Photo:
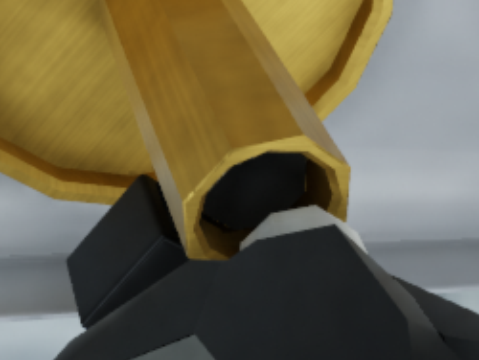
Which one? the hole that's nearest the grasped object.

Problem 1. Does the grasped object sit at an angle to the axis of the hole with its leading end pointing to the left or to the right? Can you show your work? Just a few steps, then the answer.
Leading end at (291, 246)
10 mm back along its center line: (314, 300)
If it were straight, that would be at (318, 297)
The difference has a component of 4.3 px to the left
At about 7.9 px/mm, that's 4.3 / 7.9 = 0.5 mm
Its tail end leans asin(0.5 / 10) = 3° that way, so its leading end points to the right
Answer: right
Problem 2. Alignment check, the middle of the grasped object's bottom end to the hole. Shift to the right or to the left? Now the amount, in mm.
left, 0.7 mm
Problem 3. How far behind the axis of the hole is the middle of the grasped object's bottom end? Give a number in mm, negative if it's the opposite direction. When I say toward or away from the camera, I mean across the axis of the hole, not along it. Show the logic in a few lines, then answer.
Leading end at (291, 246), hole at (269, 213)
Gap along the axis ≈ 3.2 mm
Pushed straight in, it lands at (284, 231)
Its miss has a component of 23.3 px away from the viewer
Scale that way ≈ 5.31 px/mm
Offset = 23.3 / 5.31 = 4.4 mm
Answer: 4.4
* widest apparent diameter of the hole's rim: 145 px
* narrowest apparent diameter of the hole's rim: 104 px
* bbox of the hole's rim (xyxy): [198, 153, 336, 267]
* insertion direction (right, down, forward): [-0.37, -0.67, 0.64]
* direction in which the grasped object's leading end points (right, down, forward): [-0.33, -0.71, 0.62]
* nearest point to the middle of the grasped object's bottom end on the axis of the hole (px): (276, 228)
